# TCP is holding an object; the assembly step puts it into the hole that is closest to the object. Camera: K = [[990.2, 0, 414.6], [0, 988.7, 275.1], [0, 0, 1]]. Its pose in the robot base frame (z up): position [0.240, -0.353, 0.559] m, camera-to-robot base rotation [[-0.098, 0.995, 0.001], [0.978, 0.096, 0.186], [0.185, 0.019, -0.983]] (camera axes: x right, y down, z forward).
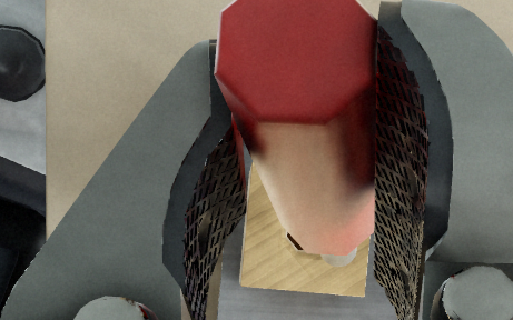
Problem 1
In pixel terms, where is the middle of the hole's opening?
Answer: (309, 230)
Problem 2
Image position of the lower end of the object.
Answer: (338, 249)
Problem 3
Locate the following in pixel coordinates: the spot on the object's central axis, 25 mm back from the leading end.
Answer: (333, 226)
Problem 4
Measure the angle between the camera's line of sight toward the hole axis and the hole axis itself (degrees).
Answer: 5
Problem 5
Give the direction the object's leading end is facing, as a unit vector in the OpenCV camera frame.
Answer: [-0.04, 0.16, 0.99]
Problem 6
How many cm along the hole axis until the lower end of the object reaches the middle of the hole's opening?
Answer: Unclear from nearly end-on: roughly 0.00 to 2.10 cm. A side view would settle it.
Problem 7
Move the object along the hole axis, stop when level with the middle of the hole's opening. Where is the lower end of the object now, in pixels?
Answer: (333, 249)
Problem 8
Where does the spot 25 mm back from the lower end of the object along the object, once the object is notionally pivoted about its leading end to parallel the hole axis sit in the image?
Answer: (351, 248)
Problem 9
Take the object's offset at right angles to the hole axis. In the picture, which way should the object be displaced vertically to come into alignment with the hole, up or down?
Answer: Up
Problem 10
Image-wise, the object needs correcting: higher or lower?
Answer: Higher
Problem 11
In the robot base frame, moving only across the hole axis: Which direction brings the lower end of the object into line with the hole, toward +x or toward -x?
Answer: -x
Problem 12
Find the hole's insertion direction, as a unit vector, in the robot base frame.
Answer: [0.00, 0.00, -1.00]
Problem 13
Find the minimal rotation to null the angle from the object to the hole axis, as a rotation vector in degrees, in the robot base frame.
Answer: [-9, 10, 0]
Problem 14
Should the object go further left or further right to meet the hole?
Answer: left
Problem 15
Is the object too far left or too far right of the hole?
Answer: right
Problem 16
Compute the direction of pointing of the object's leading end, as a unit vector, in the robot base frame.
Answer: [0.17, 0.16, -0.97]
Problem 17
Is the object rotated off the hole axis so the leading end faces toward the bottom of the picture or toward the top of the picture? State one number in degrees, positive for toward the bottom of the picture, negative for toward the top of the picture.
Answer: 11
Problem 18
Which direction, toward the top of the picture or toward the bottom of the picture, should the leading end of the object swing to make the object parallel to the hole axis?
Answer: Up
